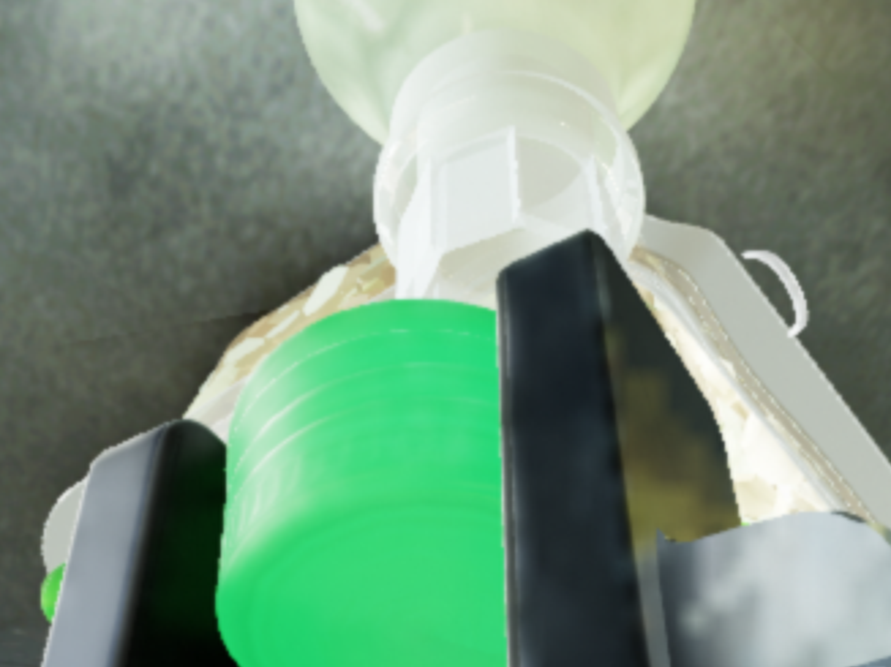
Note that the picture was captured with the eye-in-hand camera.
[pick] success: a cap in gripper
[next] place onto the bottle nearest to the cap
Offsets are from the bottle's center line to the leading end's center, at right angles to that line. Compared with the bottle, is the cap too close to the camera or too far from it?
Too close
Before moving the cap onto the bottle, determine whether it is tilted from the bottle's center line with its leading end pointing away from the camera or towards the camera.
Towards
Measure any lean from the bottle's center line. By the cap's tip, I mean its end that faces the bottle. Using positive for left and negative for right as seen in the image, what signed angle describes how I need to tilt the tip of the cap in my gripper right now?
-2°
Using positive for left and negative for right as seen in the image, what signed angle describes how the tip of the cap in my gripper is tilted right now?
2°
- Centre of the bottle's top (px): (516, 315)
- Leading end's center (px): (417, 430)
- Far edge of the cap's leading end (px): (424, 554)
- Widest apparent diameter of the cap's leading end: 362 px
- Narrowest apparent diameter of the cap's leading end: 270 px
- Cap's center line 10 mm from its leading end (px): (420, 533)
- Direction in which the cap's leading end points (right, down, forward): [-0.08, -0.67, 0.74]
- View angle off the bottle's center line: 36°
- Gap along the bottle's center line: 22.8 mm
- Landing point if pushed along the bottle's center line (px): (421, 250)
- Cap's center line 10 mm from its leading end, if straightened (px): (415, 530)
